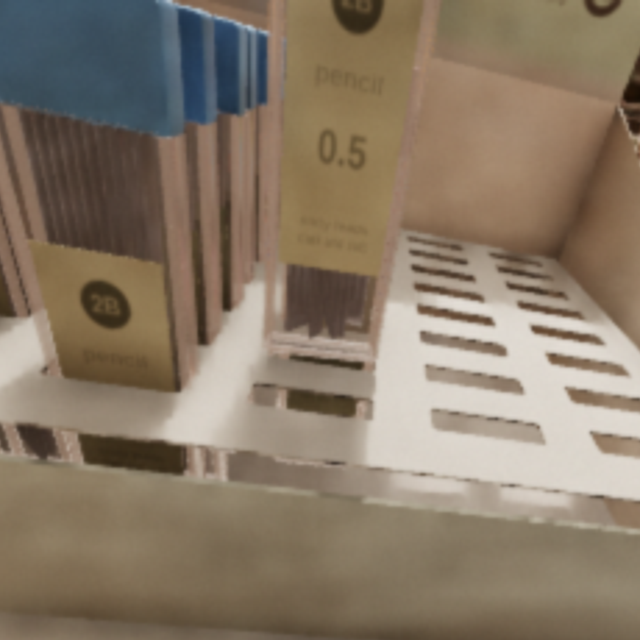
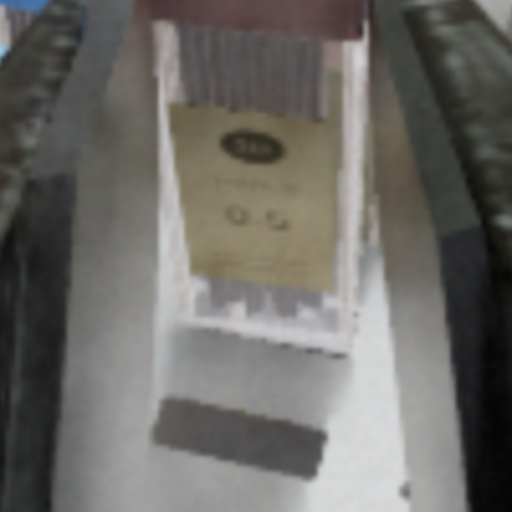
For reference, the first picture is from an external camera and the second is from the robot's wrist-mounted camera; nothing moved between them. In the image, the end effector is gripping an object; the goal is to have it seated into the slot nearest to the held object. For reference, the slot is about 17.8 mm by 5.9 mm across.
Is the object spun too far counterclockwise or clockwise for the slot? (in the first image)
Counterclockwise

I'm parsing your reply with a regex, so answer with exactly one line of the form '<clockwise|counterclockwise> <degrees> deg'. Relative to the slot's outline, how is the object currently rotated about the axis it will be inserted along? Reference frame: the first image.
counterclockwise 5.5 deg

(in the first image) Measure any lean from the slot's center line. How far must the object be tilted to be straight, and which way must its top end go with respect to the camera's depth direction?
1.7 degrees, top end away from the camera
